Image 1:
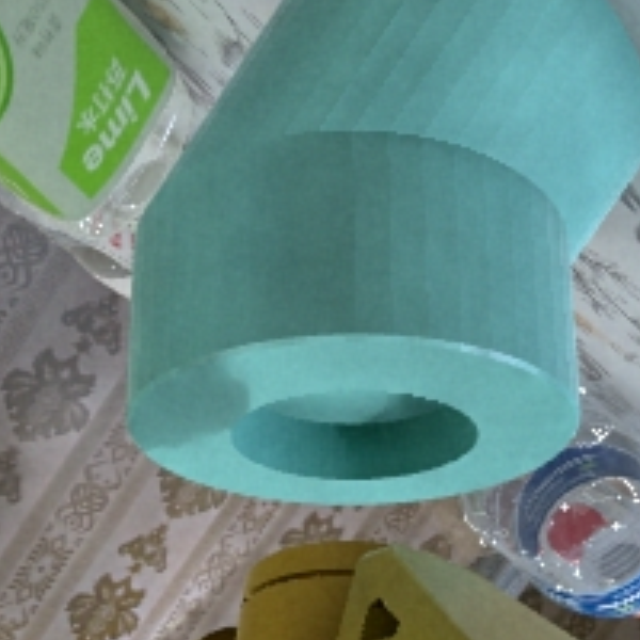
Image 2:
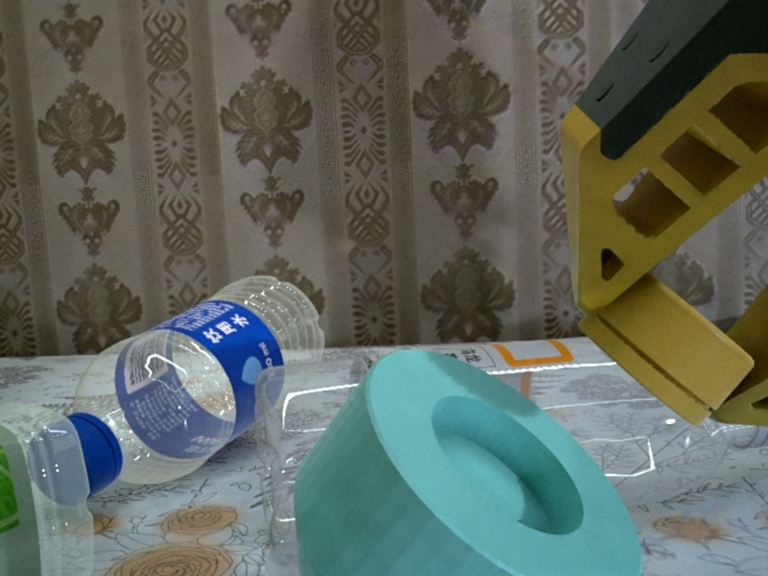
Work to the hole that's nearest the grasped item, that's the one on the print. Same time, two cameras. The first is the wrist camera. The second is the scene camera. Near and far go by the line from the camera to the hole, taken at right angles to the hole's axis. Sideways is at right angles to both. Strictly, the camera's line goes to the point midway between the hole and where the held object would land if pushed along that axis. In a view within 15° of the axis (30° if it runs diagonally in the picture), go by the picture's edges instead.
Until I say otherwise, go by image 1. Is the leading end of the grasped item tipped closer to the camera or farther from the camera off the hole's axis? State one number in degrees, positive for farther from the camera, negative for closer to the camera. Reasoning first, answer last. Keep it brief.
If it were straight, the grasped item would be seen about 78° from end-on
It's seen about 66° from end-on
Its rear end leans 78 - 66 = 12° closer to the camera, so its leading end points farther from the camera
Final answer: 12
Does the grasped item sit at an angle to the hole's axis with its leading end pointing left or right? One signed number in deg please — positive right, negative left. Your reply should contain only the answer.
5
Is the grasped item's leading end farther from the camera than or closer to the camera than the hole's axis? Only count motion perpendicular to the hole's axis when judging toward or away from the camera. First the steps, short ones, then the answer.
Image 1: leading end at [364, 595], hole at [355, 440]
Image 2: leading end at [636, 374], hole at [508, 461]
Let g be the gap along the axis, d the offset away from image 1's camera, and s the offset to the right in image 1
s ≈ 1.0 mm
In image 1 it looks 19.0 mm out along the axis: 0.94 g + 0.35 d = 19.0
In image 2 it looks 28.9 mm out along the axis: 0.9 g - 0.39 d - 0.2 s = 28.9
Solving: g = 25.8 mm, d = -15.0 mm
Final answer: Closer
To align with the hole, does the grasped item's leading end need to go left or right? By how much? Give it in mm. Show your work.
Leading end at [364, 595], hole at [355, 440]
Gap along the axis ≈ 25.9 mm
Pushed straight in, it lands at [361, 399]
Its miss has a component of 7.3 px right
Scale that way ≈ 7.28 px/mm
Offset = 7.3 / 7.28 = 1.0 mm
Final answer: Left, 1.0 mm
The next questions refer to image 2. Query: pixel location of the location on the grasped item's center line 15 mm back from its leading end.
[689, 315]
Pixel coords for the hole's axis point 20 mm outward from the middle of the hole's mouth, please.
[571, 387]
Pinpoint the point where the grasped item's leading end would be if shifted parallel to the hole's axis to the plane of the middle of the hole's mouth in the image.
[555, 466]
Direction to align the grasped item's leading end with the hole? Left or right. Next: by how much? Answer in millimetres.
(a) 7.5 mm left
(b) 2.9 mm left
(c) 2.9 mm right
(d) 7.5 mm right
a
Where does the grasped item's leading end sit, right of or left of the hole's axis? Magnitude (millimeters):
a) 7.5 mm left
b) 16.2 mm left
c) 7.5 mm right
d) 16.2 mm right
c
